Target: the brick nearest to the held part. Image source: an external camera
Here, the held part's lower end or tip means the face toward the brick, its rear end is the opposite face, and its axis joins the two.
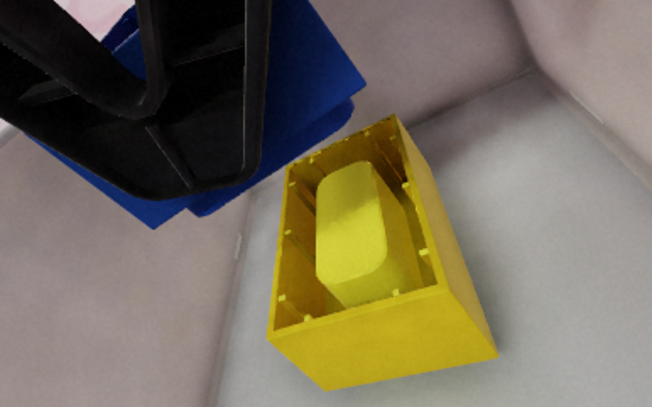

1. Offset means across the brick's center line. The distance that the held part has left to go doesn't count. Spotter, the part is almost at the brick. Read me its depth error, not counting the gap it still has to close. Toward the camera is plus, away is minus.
+2 mm

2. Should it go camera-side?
No.

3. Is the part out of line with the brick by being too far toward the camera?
Yes

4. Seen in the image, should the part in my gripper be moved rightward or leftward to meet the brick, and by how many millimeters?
Leftward, 1 mm

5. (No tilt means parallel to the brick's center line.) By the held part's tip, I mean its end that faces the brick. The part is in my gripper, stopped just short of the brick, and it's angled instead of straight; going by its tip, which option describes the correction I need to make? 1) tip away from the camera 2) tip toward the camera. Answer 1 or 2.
2

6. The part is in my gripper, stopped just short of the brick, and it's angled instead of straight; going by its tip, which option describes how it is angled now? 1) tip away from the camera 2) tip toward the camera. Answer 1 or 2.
1

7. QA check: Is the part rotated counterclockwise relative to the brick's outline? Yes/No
Yes

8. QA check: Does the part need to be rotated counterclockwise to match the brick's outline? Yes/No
No

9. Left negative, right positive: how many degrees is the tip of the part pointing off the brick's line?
2.9°

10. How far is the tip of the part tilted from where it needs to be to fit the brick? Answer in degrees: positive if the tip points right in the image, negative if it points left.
+2.9°

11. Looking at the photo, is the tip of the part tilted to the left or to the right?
To the right.
